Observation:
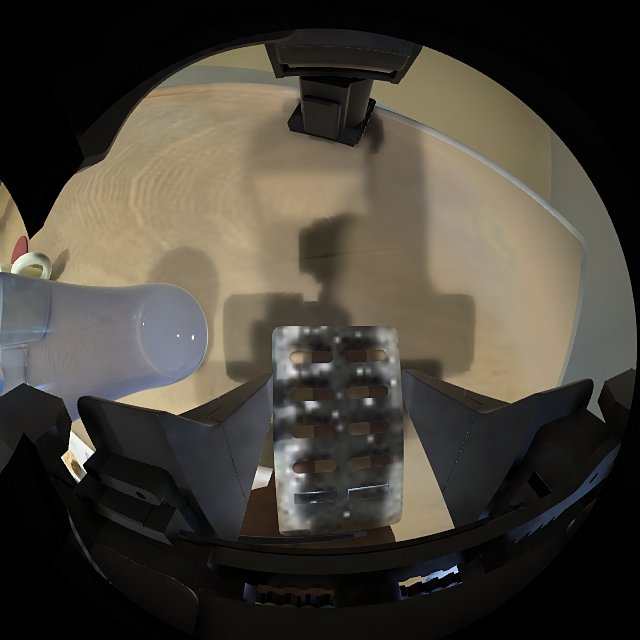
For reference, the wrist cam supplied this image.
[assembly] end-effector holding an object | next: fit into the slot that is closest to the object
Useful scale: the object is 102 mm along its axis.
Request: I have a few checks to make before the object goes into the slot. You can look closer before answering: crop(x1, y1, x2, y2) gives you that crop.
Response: crop(170, 320, 490, 640)
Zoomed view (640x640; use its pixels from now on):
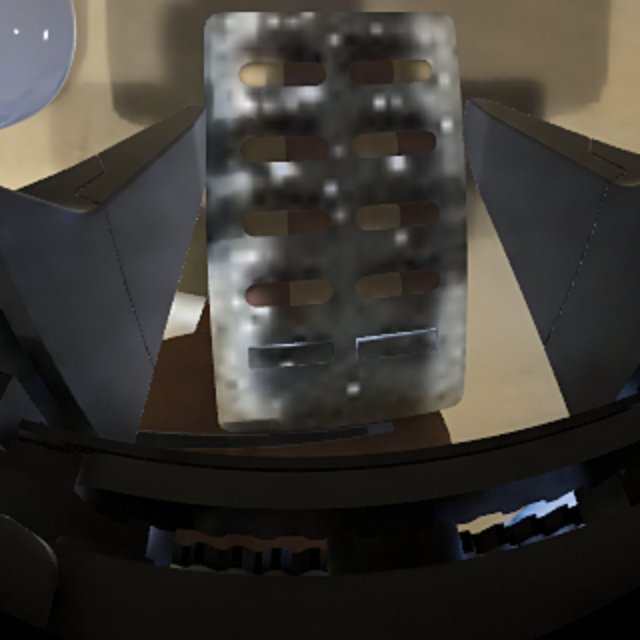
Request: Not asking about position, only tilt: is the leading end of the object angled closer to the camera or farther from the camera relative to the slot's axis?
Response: Closer
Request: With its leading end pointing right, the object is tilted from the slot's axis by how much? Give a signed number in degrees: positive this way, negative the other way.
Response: -1
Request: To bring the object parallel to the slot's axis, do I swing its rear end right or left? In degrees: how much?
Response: Left, 1°
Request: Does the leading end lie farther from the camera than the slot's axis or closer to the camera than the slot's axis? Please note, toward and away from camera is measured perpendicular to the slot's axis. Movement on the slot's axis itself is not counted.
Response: Farther
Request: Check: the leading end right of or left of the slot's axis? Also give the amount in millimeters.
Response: Right, 24.9 mm
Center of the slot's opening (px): (241,443)
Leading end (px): (345,425)
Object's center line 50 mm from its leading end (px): (342,238)
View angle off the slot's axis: 37°
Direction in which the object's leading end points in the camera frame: [0.03, 0.96, -0.27]
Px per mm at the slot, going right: 4.2
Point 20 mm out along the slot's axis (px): (232,392)
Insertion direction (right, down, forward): [0.04, 1.00, 0.04]
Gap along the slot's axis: 2.1 mm
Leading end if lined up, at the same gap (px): (240,438)
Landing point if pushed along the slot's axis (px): (345,429)
